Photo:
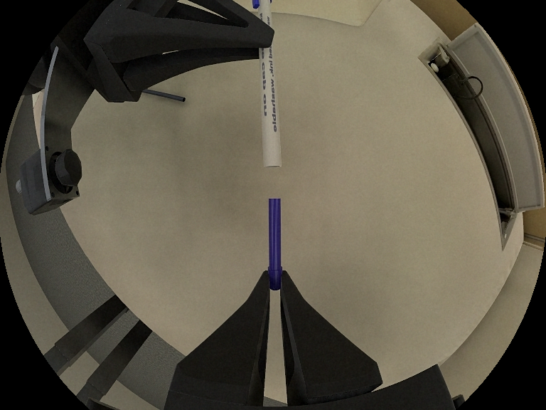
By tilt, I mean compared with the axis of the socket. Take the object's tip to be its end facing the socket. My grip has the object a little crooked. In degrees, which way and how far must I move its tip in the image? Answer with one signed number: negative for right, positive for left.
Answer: 2°
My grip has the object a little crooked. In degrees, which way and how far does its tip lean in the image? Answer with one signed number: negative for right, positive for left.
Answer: -2°
